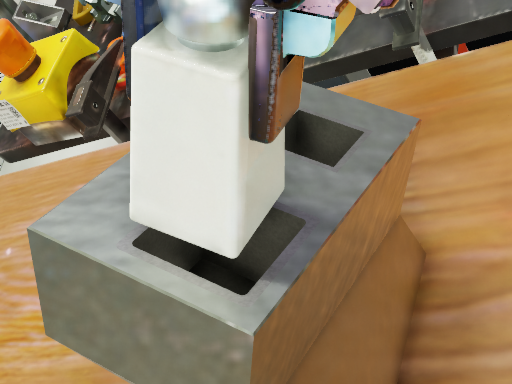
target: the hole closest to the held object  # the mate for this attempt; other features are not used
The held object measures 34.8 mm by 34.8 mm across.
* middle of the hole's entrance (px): (221, 232)
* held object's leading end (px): (209, 203)
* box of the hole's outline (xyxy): [129, 179, 308, 297]
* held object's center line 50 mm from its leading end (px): (210, 57)
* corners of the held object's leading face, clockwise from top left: (187, 154), (285, 188), (235, 261), (127, 220)
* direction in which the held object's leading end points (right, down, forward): [-0.05, 0.75, 0.66]
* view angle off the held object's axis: 47°
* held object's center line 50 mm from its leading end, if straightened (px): (212, 50)
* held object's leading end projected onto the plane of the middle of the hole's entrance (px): (209, 218)
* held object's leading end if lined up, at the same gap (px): (222, 217)
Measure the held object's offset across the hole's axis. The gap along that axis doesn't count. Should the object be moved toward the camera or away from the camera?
toward the camera
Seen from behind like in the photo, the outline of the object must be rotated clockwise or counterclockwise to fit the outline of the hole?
clockwise
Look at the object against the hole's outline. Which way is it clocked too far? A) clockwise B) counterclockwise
B
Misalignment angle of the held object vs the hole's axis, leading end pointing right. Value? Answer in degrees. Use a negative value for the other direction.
1
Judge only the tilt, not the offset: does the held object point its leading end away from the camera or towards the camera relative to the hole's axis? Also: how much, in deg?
away, 4°
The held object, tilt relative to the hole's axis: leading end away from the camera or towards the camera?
away
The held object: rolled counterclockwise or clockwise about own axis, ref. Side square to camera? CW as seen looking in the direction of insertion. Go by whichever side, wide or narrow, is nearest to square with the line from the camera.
clockwise
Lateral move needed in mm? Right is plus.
3.9 mm
